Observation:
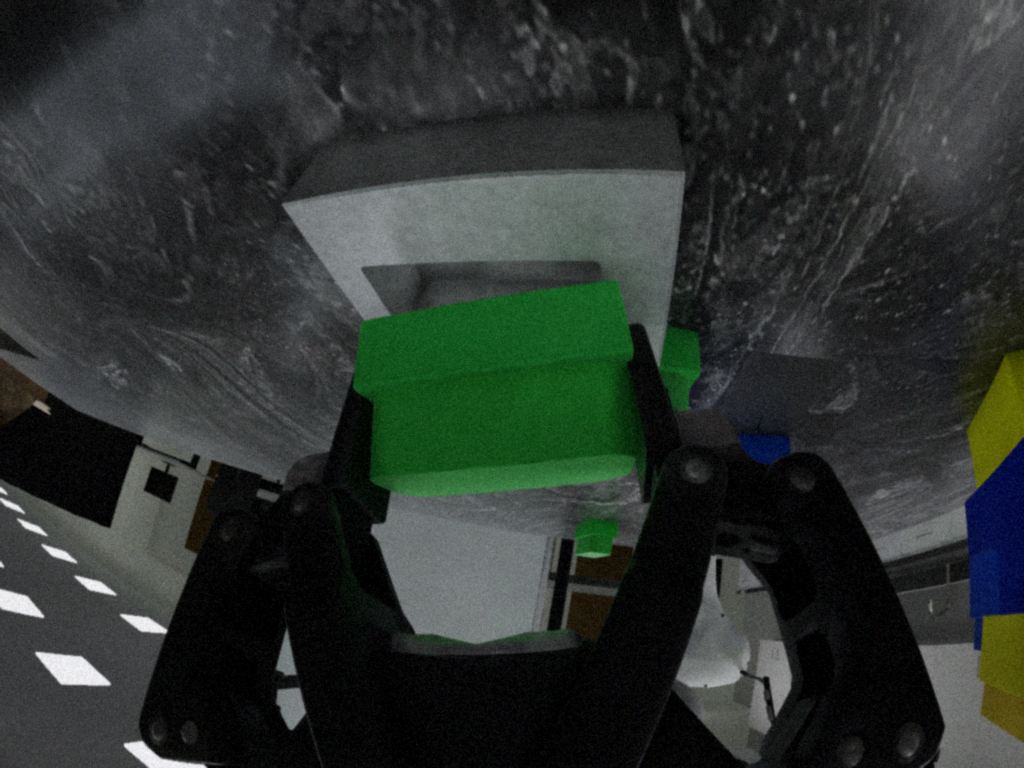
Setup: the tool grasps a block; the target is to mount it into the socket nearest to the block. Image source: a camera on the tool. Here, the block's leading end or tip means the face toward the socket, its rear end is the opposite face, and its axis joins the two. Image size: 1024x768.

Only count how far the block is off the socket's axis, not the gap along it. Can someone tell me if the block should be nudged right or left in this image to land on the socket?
It should be nudged left.
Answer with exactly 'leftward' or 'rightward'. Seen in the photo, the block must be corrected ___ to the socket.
leftward
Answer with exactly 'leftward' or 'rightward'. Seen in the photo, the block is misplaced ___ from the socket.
rightward
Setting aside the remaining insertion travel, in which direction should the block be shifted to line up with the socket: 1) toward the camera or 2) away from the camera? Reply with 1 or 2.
2
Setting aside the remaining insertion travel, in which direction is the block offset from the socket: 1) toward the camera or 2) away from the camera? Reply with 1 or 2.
1
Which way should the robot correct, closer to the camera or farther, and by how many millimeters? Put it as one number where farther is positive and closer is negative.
+2.6 mm
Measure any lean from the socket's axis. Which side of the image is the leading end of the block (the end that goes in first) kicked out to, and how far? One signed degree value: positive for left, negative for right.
14°
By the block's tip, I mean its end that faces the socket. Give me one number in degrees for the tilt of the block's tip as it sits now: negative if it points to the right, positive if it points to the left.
+14°
